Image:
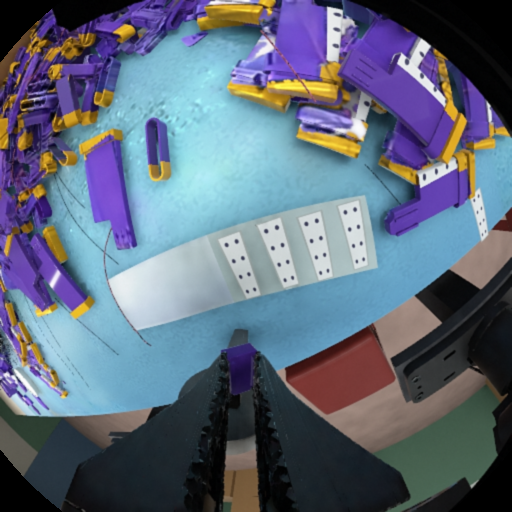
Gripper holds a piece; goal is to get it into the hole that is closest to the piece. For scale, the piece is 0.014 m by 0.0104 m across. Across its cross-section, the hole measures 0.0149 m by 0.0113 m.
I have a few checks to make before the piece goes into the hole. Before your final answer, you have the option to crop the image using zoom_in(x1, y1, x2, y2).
zoom_in(170, 320, 270, 420)
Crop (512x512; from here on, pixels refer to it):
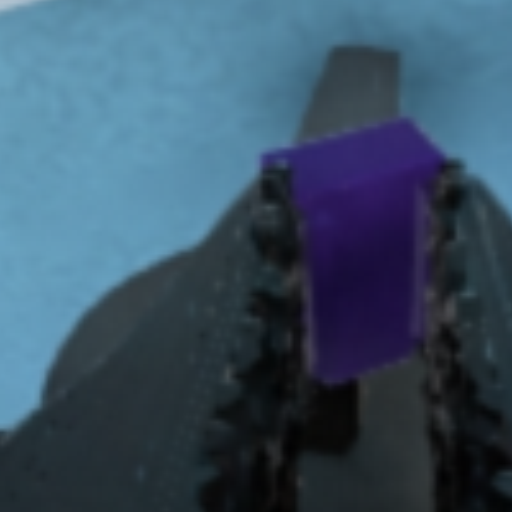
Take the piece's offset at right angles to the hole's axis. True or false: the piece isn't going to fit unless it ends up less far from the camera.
False
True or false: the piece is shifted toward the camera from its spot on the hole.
True
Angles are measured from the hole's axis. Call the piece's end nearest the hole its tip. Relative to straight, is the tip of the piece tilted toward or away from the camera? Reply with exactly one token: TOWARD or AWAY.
TOWARD
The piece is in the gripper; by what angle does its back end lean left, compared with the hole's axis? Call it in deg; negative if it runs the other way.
-1
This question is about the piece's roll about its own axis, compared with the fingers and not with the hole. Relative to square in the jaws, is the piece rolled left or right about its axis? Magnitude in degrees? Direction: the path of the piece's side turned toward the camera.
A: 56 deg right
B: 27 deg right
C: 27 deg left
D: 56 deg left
B
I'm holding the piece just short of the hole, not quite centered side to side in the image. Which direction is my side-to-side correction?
Leftward.
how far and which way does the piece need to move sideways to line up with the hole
6 mm left
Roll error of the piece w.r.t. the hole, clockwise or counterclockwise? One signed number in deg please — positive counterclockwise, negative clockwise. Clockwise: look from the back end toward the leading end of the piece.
33
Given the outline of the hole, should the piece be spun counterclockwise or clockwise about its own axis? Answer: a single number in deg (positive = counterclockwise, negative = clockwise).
-33
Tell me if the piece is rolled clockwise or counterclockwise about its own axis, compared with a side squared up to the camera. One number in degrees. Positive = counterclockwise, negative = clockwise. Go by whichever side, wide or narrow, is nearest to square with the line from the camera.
25
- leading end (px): (353, 351)
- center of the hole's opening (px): (288, 404)
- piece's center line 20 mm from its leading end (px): (352, 191)
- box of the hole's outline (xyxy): [203, 352, 369, 457]
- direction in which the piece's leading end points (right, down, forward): [-0.04, 0.97, 0.23]
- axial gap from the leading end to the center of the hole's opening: 13 mm
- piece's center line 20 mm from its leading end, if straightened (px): (351, 206)
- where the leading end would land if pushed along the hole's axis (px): (355, 424)
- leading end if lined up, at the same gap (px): (282, 330)
